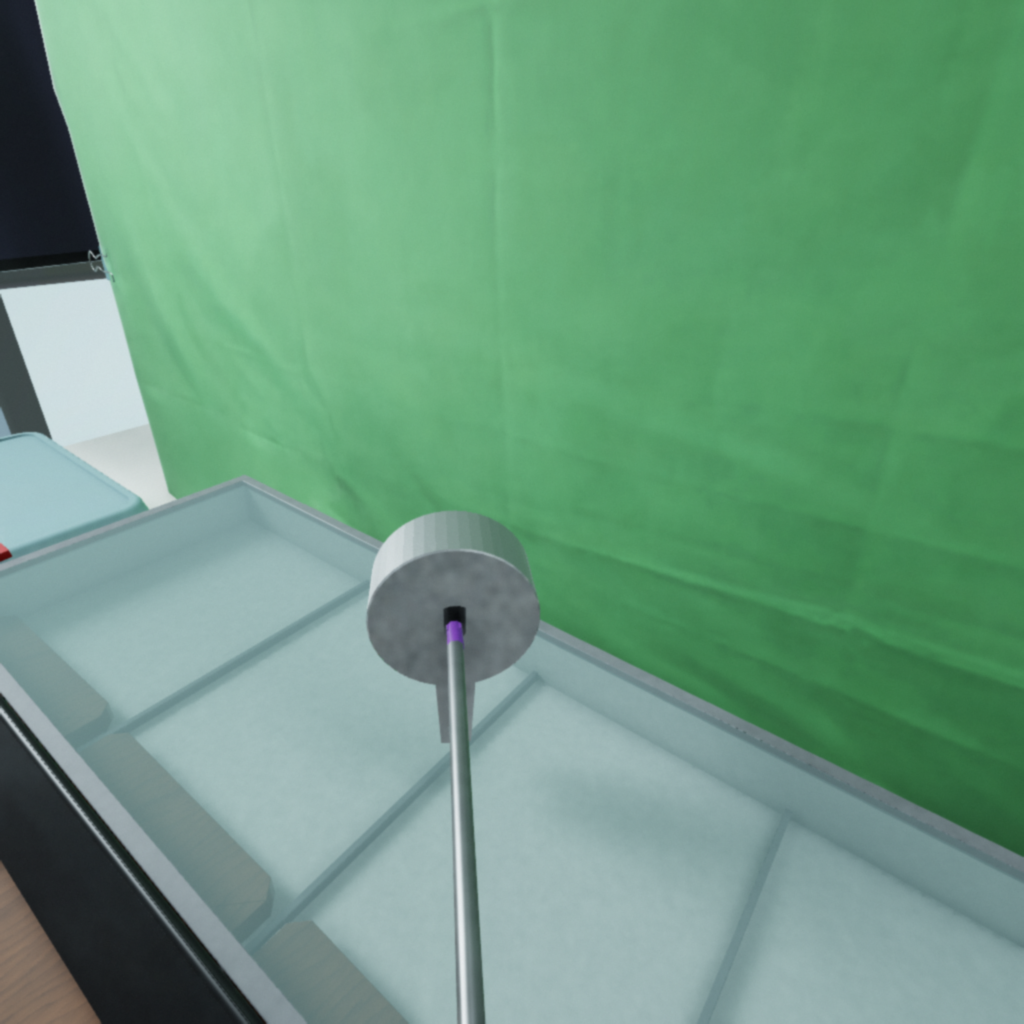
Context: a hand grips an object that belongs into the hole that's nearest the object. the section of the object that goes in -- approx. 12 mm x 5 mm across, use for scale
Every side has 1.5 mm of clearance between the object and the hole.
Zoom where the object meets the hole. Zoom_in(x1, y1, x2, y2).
zoom_in(330, 520, 560, 750)
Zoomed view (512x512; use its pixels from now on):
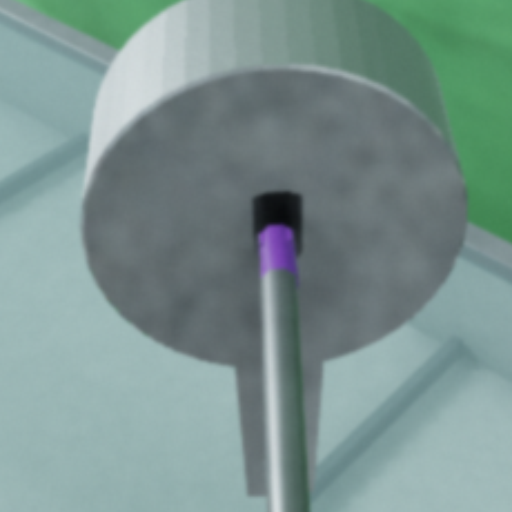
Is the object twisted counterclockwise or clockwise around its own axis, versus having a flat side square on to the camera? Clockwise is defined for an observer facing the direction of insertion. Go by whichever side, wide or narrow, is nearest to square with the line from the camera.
counterclockwise
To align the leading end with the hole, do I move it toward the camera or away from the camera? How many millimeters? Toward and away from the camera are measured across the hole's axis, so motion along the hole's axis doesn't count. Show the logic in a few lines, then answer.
Leading end at (279, 252), hole at (277, 228)
Gap along the axis ≈ 12.2 mm
Pushed straight in, it lands at (276, 202)
Its miss has a component of 26.6 px toward the camera
Scale that way ≈ 4.92 px/mm
Offset = 26.6 / 4.92 = 5.4 mm
Answer: away, 5.4 mm
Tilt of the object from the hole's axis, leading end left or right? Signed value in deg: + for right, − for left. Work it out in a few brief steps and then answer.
Leading end at (279, 252)
30 mm back along its center line: (285, 401)
If it were straight, that would be at (288, 399)
The difference has a component of 2.5 px left
At about 7.54 px/mm, that's 2.5 / 7.54 = 0.3 mm
Its rear end leans asin(0.3 / 30) = 1° that way, so its leading end points right
Answer: 1
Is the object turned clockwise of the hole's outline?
No.
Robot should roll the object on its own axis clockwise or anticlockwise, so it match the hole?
clockwise
